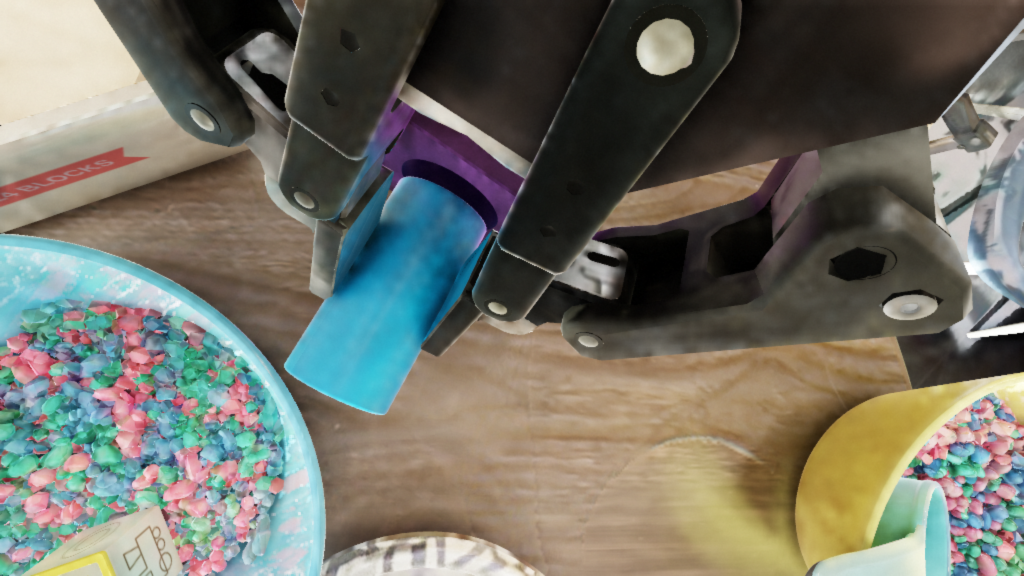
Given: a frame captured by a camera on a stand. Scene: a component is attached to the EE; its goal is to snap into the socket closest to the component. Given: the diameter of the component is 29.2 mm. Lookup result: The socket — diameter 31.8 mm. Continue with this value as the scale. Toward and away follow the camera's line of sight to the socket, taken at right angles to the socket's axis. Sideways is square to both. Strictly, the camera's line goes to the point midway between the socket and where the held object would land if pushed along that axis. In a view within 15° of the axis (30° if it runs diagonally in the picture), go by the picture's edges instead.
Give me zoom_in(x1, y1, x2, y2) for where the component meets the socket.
zoom_in(260, 30, 660, 430)
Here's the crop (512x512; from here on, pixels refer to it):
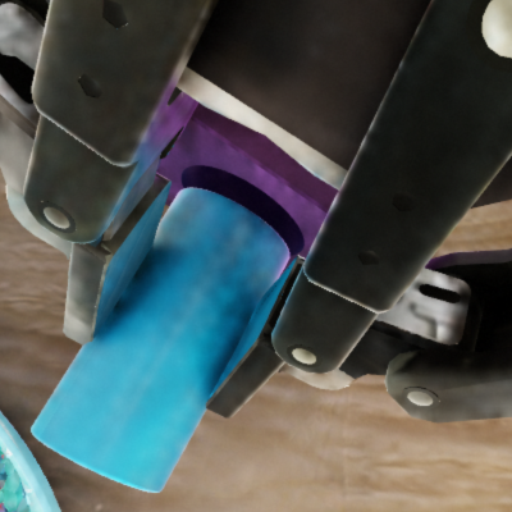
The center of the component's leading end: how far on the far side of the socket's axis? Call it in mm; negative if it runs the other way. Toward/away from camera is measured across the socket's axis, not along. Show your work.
Leading end at (235, 226), socket at (242, 214)
Gap along the axis ≈ 2.4 mm
Pushed straight in, it lands at (240, 218)
Its miss has a component of 4.7 px away from the camera
Scale that way ≈ 1.65 px/mm
Offset = 4.7 / 1.65 = 2.8 mm
Answer: +2.8
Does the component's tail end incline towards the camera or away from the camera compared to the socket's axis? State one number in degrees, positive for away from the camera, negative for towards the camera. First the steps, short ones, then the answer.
If it were straight, the component would be seen about 69° from end-on
It's seen about 71° from end-on
Its tail end leans 71 - 69 = 2° away from the camera, so its leading end points towards the camera
Answer: +2
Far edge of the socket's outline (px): (230, 234)
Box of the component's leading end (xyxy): [179, 186, 290, 261]
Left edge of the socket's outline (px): (181, 174)
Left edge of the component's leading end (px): (179, 192)
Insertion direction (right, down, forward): [0.45, -0.85, 0.29]
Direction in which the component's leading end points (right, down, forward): [0.44, -0.86, 0.24]
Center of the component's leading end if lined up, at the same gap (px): (237, 222)
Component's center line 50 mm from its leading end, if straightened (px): (117, 417)
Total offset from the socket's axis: 2.9 mm
